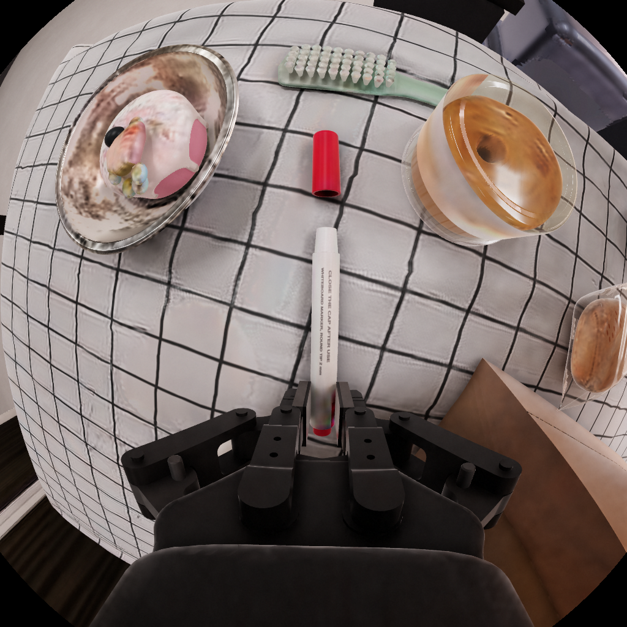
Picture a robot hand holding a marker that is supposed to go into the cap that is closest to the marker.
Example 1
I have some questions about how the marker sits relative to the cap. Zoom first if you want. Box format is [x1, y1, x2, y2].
[230, 130, 410, 310]
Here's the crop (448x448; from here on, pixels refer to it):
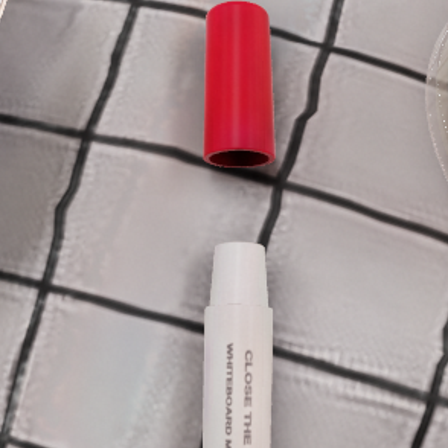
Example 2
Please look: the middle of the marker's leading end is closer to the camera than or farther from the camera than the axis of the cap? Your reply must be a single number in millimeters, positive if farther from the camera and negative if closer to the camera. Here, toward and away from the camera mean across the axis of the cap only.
2.4
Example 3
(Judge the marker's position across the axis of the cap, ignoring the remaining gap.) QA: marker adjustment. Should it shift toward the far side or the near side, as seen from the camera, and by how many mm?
Near side, 2.4 mm
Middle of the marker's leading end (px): (239, 246)
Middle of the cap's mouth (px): (239, 158)
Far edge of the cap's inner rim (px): (239, 166)
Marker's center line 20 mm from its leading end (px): (238, 335)
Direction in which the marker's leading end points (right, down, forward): [0.02, -1.00, -0.08]
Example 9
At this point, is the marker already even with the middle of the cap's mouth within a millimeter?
No
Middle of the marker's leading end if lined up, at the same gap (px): (239, 245)
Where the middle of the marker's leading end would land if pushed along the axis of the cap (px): (239, 161)
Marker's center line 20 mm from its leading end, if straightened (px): (239, 335)
